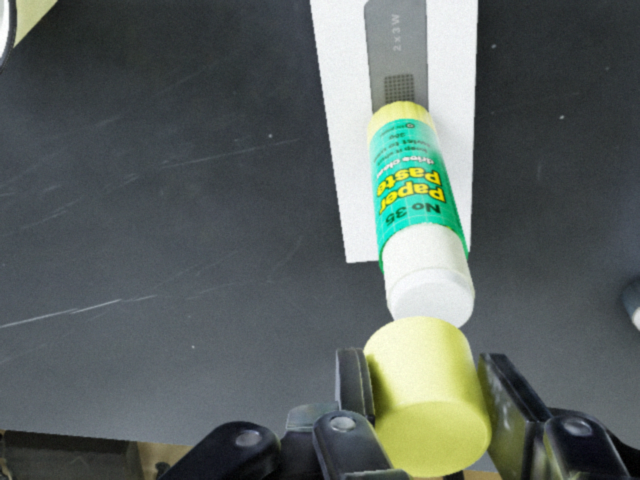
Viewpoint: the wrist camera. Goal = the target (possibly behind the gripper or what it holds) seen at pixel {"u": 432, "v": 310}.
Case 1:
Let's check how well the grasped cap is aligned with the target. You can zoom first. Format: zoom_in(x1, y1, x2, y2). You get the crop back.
zoom_in(270, 220, 530, 480)
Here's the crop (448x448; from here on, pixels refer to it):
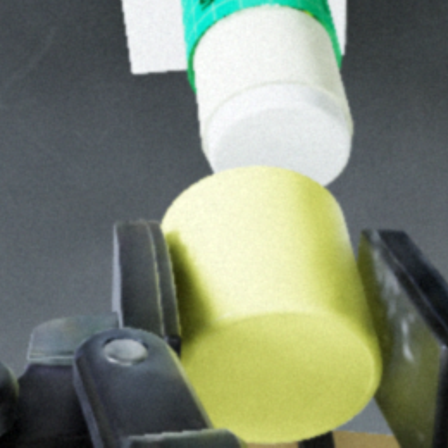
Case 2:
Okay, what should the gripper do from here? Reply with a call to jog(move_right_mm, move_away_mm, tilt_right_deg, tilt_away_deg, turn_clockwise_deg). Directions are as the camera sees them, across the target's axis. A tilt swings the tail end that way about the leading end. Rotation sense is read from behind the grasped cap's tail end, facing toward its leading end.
jog(6.9, 0.2, -2, 6, 0)
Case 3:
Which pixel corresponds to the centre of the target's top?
[280, 156]
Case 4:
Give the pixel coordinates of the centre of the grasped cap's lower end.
[251, 236]
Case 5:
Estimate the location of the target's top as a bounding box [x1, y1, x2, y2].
[210, 104, 352, 203]
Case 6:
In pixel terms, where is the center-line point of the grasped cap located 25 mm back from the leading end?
[273, 357]
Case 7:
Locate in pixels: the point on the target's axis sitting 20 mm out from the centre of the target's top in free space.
[296, 245]
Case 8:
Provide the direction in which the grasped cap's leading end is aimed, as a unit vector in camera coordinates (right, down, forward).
[0.01, -0.54, 0.84]
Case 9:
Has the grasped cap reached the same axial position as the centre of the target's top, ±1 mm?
No
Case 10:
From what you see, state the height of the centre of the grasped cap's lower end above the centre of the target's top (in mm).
17.2 mm
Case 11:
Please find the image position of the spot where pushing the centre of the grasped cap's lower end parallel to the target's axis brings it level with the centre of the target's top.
[240, 160]
